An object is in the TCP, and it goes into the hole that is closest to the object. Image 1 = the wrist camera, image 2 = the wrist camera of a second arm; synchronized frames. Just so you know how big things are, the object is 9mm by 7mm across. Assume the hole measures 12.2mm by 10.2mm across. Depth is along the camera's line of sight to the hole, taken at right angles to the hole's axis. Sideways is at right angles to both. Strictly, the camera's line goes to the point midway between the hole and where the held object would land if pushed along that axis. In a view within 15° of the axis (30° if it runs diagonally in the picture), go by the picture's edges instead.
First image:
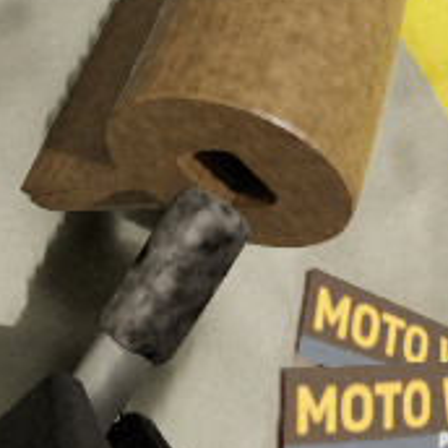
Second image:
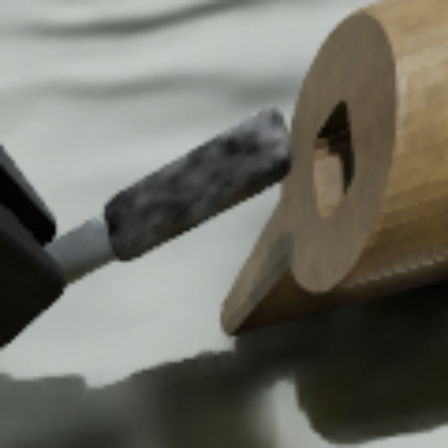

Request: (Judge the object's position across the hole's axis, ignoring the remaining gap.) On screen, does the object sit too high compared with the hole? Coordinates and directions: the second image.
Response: Yes
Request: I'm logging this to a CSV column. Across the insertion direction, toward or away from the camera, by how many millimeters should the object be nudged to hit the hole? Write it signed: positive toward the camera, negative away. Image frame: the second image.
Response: -2.2
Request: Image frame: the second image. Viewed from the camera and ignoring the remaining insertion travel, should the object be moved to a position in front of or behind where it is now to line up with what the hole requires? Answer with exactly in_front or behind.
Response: behind
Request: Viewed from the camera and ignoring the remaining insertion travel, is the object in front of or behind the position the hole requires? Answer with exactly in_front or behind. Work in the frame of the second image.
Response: in_front
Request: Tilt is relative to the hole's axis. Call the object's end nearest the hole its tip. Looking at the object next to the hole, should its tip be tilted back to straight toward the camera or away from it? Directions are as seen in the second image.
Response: Its tip should be tilted back away from the camera.
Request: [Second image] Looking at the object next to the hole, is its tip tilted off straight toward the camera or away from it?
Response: Its tip is tilted off toward the camera.
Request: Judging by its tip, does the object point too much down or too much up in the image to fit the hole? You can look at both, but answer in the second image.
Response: up
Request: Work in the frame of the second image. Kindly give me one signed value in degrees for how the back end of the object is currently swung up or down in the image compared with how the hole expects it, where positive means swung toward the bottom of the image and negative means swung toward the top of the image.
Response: +14°
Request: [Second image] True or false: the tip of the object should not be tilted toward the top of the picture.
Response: True
